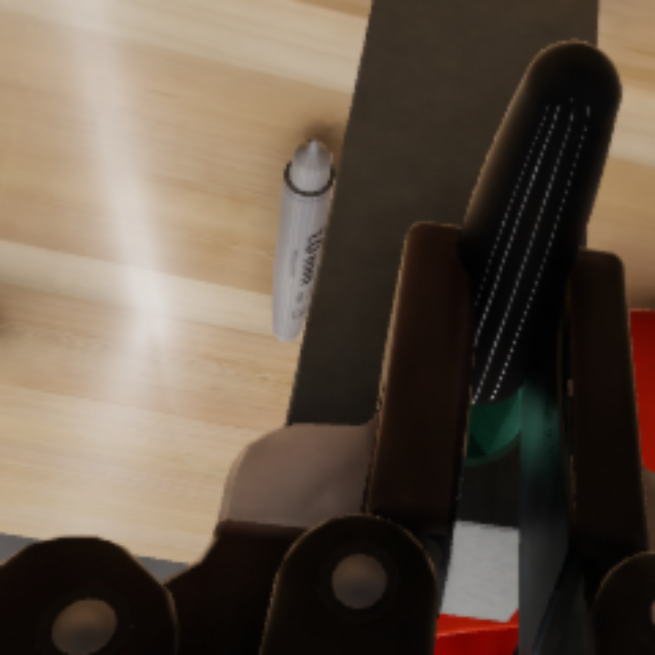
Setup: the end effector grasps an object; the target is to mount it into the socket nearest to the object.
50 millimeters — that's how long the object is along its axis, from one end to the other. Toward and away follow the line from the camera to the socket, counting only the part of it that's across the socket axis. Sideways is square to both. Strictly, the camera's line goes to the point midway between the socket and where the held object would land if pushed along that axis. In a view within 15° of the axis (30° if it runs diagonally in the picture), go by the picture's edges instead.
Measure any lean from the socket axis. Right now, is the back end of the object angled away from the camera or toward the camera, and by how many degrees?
Away from the camera, 7 degrees
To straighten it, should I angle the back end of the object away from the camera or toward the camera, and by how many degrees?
Toward the camera, 7 degrees
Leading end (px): (480, 357)
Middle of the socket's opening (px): (469, 392)
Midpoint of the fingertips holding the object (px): (500, 293)
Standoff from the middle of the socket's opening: 10.3 mm
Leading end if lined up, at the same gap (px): (484, 358)
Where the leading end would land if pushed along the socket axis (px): (465, 392)
